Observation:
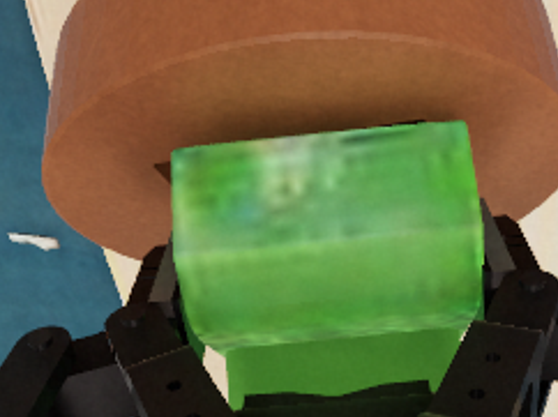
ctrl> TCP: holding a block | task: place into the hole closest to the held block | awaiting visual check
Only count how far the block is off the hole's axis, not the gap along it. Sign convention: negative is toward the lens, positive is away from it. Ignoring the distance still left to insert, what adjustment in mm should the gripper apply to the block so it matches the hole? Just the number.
12.7
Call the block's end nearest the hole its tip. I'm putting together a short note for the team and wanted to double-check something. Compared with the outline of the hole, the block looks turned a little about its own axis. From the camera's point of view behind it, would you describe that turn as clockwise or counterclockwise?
Clockwise
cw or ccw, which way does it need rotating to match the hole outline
ccw
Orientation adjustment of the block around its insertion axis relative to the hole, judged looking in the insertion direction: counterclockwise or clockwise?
counterclockwise
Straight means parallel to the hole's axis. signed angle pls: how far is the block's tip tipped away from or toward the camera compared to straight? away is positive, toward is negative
-3.8°
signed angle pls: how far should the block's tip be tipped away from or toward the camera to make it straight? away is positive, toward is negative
+3.8°
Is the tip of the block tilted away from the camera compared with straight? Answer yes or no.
no
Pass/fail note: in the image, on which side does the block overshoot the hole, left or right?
Right
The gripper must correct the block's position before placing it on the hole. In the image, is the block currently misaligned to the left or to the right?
To the right
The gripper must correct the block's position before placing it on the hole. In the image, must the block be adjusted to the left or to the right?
To the left
